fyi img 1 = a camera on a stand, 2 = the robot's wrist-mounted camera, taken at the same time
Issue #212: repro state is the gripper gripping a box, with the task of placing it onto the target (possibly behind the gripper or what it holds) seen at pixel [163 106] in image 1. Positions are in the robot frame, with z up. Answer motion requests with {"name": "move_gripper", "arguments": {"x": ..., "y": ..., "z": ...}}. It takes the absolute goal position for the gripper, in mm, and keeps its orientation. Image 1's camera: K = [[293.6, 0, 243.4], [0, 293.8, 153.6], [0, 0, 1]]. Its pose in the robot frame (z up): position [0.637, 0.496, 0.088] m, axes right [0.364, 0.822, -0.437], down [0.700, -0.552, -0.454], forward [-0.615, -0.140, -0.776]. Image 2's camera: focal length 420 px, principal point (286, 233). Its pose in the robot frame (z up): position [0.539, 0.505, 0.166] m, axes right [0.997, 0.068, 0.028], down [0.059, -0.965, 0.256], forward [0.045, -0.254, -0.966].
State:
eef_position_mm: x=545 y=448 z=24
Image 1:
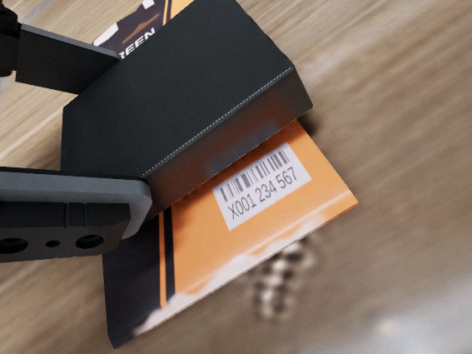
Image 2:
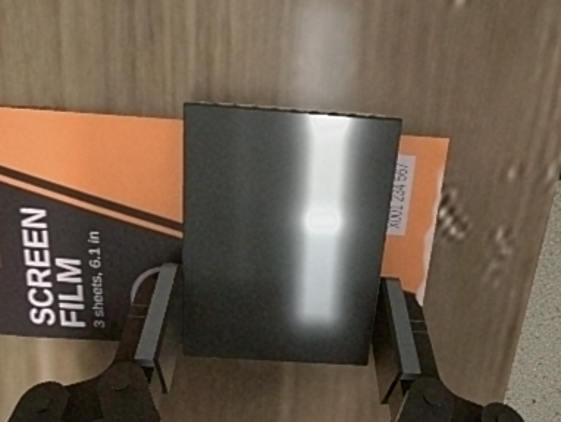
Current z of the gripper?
24 mm

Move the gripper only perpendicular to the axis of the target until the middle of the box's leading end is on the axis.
{"name": "move_gripper", "arguments": {"x": 521, "y": 440, "z": 24}}

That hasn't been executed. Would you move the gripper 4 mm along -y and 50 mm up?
{"name": "move_gripper", "arguments": {"x": 545, "y": 444, "z": 74}}
